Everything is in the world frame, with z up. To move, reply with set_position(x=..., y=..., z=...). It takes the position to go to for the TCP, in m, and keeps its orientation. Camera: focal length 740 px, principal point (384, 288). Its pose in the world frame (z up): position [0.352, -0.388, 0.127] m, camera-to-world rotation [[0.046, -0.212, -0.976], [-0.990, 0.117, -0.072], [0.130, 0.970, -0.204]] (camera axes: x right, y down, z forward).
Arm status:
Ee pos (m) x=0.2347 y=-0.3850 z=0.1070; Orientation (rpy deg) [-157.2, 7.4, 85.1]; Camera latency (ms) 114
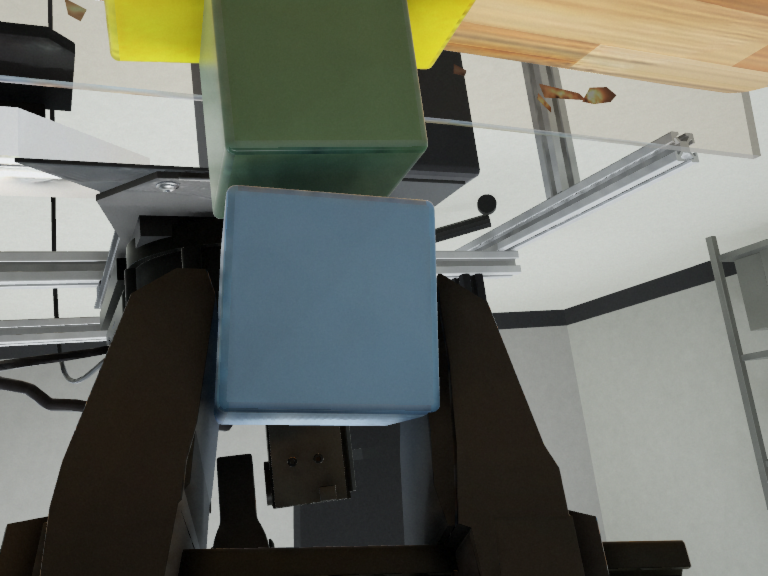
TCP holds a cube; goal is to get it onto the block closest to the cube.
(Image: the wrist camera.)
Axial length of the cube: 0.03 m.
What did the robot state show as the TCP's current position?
x=0.2347 y=-0.3850 z=0.1070
